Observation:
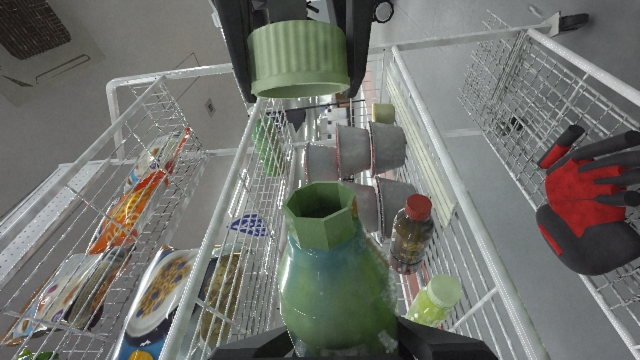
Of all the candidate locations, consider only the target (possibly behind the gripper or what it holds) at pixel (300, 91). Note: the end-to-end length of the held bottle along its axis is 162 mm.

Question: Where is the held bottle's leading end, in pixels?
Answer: (318, 198)

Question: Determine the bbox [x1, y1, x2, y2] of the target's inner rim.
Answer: [257, 82, 343, 98]

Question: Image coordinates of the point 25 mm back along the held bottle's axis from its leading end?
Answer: (328, 249)

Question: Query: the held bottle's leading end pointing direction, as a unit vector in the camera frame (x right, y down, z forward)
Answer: [-0.16, -0.86, -0.48]

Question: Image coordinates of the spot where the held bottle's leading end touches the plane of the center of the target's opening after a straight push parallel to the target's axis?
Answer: (308, 90)

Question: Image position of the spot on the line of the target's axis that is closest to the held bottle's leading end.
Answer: (311, 199)

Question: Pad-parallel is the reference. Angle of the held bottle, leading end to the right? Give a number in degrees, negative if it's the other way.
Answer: -1

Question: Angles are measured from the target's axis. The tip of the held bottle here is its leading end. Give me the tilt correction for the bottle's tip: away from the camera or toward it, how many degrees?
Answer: Away from the camera, 17°

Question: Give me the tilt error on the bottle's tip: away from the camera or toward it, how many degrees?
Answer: Toward the camera, 17°

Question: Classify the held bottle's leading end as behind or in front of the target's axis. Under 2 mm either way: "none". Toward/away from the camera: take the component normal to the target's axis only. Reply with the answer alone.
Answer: none

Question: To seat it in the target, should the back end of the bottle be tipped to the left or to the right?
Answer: left

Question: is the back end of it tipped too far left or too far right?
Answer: right

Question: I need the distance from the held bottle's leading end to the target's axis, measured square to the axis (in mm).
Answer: 2.5 mm
